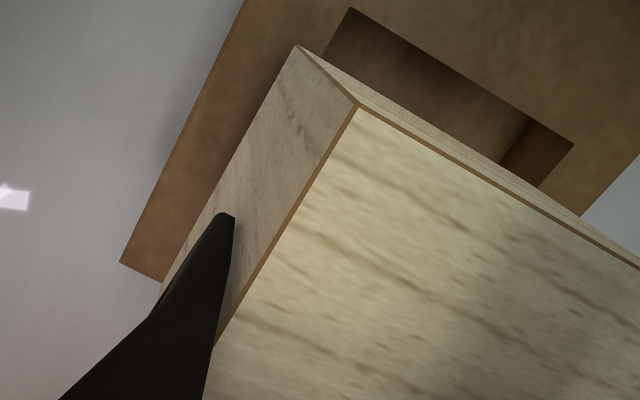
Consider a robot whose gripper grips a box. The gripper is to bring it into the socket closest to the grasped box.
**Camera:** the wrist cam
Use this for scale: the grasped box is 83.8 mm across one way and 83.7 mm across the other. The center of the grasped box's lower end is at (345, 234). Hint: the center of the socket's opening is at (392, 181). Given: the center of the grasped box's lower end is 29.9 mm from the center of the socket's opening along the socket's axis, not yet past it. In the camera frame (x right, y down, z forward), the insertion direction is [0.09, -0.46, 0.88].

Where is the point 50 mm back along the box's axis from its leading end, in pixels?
(384, 322)
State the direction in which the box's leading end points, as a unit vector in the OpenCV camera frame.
[-0.14, -0.35, 0.93]
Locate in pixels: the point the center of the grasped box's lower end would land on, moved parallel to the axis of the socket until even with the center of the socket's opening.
(349, 190)
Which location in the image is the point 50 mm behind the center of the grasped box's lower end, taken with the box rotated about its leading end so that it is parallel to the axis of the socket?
(334, 345)
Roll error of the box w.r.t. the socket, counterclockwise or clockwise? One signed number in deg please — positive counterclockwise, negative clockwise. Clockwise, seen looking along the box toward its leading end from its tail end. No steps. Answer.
-1
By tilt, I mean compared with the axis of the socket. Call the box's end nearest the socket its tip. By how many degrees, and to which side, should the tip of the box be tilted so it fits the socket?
13° to the right
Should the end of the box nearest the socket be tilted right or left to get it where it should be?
right
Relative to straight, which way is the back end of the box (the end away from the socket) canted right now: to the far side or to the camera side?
Camera side
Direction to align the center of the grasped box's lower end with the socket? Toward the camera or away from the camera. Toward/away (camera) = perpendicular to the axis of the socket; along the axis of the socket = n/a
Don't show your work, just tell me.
toward
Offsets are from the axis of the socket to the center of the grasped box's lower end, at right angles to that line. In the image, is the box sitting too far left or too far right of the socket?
Left
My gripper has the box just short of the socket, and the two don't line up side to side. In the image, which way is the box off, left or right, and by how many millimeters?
Left, 15.1 mm
